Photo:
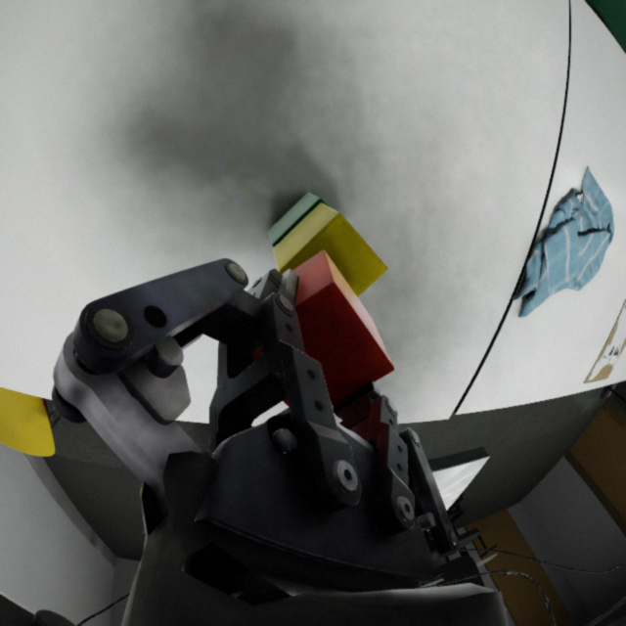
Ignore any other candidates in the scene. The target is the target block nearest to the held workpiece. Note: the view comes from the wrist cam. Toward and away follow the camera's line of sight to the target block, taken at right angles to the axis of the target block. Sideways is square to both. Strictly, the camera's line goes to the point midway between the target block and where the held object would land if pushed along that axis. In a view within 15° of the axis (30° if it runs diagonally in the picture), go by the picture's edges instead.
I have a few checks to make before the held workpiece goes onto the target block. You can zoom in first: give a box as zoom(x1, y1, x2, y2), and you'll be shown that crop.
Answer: zoom(140, 110, 460, 430)
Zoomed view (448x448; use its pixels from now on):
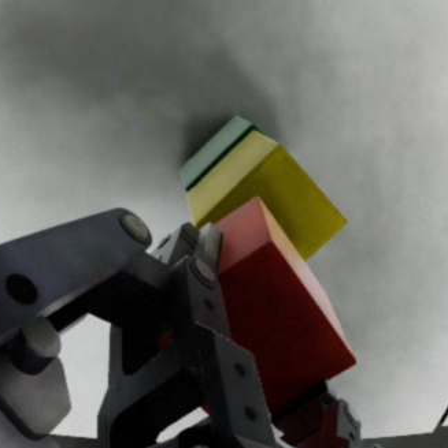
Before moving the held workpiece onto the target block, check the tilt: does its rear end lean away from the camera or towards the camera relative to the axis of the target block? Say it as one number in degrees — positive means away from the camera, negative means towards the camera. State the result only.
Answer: -6.0
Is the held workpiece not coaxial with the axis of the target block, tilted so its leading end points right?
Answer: Yes
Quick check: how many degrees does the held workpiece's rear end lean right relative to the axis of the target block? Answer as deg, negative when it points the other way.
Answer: -7.0
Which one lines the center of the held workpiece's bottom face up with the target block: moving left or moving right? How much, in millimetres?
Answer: Right, 24 mm
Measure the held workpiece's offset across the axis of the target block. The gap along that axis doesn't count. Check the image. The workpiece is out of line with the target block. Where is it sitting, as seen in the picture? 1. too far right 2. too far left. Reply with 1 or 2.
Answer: 2
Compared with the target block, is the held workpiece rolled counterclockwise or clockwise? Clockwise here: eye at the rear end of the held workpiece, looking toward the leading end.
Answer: Clockwise
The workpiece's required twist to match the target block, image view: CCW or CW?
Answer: CCW
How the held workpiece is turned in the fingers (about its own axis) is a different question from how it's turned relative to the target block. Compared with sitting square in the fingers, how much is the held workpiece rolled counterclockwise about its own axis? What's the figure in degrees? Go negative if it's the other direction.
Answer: -7.0
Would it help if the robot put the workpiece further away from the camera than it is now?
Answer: No
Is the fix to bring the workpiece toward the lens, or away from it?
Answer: Toward the lens, 4 mm.
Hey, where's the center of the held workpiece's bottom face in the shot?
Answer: (240, 280)
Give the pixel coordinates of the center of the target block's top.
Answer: (275, 224)
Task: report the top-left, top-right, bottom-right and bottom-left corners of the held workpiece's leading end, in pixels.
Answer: (152, 267), (257, 194), (325, 292), (226, 352)
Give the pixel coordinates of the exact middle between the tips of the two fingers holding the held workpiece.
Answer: (246, 295)
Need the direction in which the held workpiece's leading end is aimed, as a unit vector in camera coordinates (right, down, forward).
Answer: [-0.04, -0.44, 0.90]
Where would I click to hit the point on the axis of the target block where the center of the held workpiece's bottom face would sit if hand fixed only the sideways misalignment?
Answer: (289, 241)
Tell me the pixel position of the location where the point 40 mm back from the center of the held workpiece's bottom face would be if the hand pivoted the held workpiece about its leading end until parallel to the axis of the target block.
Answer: (265, 337)
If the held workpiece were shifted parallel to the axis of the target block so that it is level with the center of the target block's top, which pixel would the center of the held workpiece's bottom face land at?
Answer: (231, 258)
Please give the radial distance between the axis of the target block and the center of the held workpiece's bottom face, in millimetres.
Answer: 24 mm
